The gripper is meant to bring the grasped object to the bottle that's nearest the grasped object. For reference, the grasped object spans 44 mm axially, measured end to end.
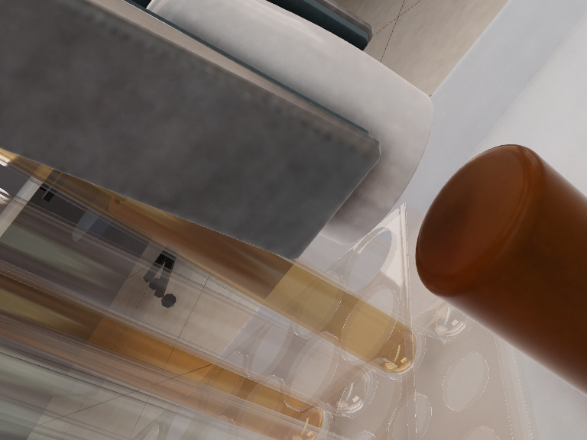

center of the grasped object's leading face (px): [381, 166]
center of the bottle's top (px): [468, 210]
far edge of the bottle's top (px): [436, 187]
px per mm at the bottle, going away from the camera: 2.8
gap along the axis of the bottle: 18.0 mm
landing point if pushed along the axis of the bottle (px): [454, 219]
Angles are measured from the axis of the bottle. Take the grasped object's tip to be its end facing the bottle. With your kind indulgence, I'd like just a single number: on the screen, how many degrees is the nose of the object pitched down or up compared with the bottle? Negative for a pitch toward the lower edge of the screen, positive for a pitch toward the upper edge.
+5°
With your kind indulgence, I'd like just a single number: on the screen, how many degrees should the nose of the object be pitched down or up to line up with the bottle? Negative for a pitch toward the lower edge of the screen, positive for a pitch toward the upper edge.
-5°
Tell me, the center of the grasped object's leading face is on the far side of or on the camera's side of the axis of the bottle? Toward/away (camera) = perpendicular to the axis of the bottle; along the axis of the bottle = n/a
far side
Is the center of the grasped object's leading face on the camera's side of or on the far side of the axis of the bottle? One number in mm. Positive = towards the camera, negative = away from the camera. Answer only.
-2.0
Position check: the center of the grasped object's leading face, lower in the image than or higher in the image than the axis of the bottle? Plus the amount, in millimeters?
3.0 mm lower
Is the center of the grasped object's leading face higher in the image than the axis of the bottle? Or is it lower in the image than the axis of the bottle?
lower
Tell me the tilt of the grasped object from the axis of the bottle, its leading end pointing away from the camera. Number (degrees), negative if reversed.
-3
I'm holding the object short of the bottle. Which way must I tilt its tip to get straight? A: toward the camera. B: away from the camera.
B
